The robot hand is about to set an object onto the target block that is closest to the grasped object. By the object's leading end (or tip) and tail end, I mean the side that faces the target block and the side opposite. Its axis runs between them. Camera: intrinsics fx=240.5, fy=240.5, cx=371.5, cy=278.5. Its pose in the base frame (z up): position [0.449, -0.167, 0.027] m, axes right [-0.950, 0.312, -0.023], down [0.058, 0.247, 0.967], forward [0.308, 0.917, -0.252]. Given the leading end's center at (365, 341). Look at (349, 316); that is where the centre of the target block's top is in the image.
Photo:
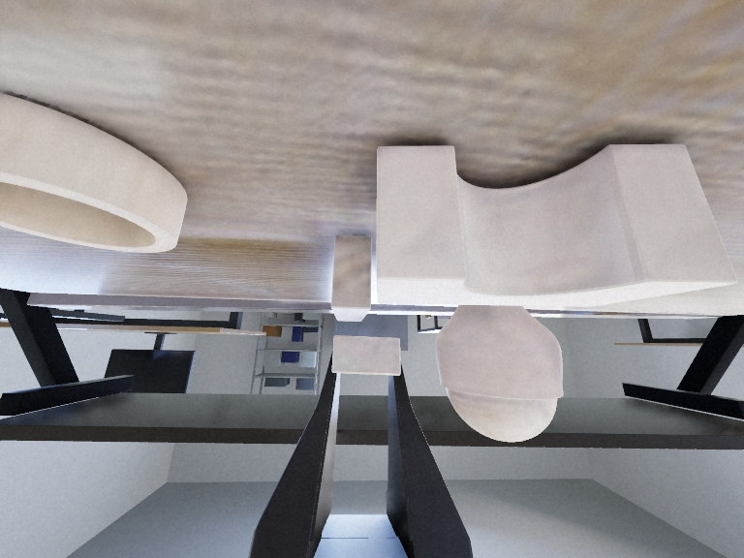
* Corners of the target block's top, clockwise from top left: (329, 307), (372, 309), (362, 321), (336, 321)
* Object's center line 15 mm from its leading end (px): (364, 370)
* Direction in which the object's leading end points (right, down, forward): [0.04, -0.95, 0.31]
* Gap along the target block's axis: 11.4 mm
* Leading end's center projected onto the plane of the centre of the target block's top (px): (366, 319)
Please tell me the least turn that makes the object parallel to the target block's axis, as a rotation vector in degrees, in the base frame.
[-4, 0, 0]
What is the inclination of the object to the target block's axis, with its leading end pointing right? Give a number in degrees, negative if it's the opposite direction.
1
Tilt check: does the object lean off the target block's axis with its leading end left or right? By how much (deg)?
Right, 1°
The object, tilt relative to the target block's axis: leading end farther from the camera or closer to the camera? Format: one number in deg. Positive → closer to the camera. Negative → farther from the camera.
-4
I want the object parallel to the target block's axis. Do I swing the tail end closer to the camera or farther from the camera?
Farther
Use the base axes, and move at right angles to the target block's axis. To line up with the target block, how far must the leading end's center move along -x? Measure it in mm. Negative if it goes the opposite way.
-1.8
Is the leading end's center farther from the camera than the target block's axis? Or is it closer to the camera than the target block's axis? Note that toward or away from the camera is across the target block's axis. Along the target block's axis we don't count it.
Farther
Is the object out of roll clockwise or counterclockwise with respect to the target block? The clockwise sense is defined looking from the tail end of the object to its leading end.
Counterclockwise
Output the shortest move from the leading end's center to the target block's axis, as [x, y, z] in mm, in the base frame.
[1.8, -18.7, 0.0]
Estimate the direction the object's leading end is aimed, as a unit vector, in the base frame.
[0.01, 0.07, -1.00]
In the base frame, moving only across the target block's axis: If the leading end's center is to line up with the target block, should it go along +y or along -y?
-y
